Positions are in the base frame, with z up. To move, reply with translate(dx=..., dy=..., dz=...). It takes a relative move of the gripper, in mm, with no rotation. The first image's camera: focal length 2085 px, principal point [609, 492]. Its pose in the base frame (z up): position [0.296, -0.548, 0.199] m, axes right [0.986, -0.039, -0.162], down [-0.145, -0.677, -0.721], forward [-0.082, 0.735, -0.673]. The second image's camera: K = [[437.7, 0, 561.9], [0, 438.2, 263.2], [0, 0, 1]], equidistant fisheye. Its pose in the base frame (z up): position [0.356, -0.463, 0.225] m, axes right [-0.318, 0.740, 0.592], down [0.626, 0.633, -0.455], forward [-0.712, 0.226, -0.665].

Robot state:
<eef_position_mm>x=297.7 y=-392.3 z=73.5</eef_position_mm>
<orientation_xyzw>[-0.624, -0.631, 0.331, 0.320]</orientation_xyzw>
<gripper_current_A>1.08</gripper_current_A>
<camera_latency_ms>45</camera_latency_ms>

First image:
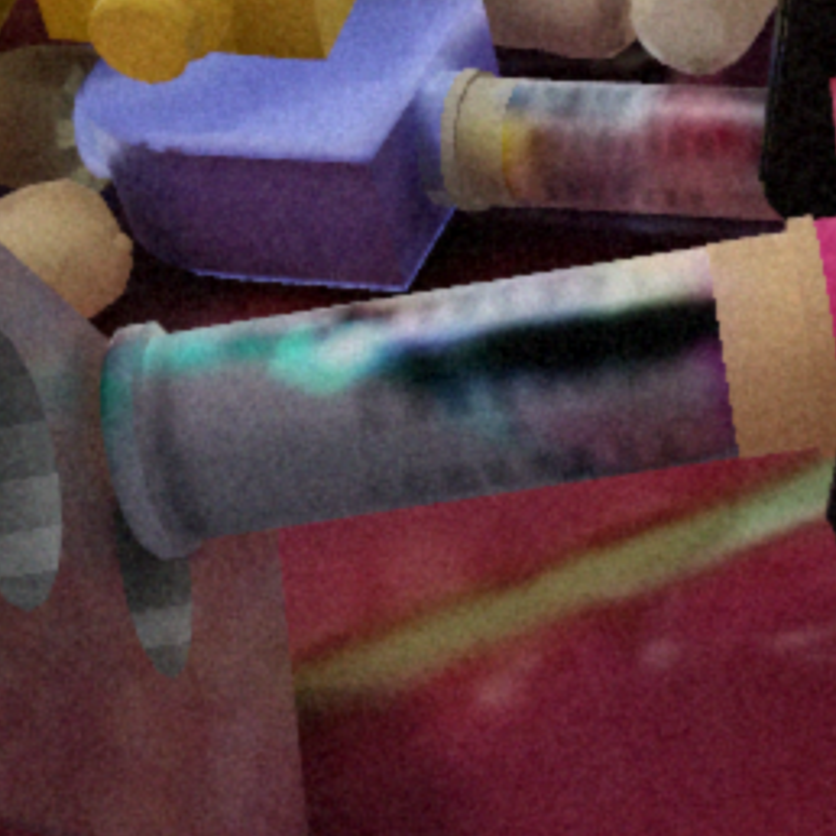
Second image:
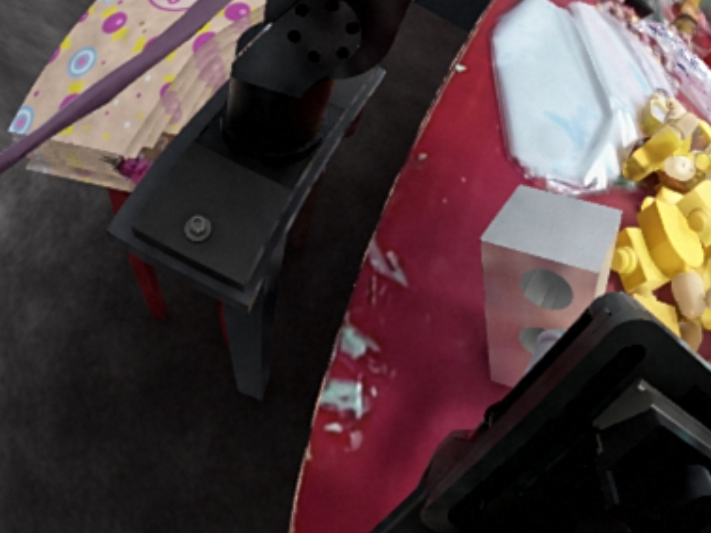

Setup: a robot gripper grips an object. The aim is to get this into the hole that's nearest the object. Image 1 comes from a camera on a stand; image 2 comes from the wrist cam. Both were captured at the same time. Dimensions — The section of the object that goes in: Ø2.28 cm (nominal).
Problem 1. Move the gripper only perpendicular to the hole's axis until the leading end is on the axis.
translate(dx=0.1, dy=-5.2, dz=-10.8)

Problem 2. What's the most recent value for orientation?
[-0.624, -0.631, 0.331, 0.320]
